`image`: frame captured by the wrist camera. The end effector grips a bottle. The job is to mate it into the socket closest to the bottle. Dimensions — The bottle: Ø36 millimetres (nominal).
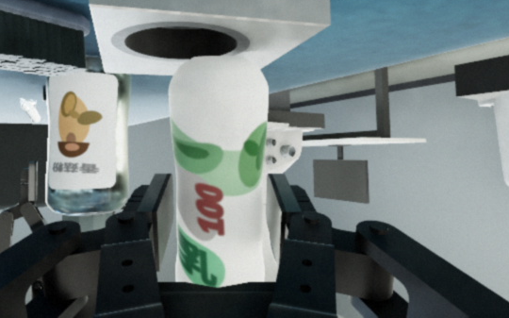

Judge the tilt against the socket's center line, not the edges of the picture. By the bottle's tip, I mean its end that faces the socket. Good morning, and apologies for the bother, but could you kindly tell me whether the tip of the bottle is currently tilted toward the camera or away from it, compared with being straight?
Toward
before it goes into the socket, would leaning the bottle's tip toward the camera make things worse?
yes
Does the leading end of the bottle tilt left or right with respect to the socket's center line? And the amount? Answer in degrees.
left, 1°
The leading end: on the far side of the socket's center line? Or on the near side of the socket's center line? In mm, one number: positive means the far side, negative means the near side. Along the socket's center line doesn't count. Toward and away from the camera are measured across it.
-4
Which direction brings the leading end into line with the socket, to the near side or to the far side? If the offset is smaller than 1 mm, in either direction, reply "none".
far side
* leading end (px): (218, 56)
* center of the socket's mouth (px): (181, 45)
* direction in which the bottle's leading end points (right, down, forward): [0.00, -0.97, -0.23]
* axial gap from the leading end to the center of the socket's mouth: 5 mm
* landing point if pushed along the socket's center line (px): (218, 41)
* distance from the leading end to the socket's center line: 14 mm
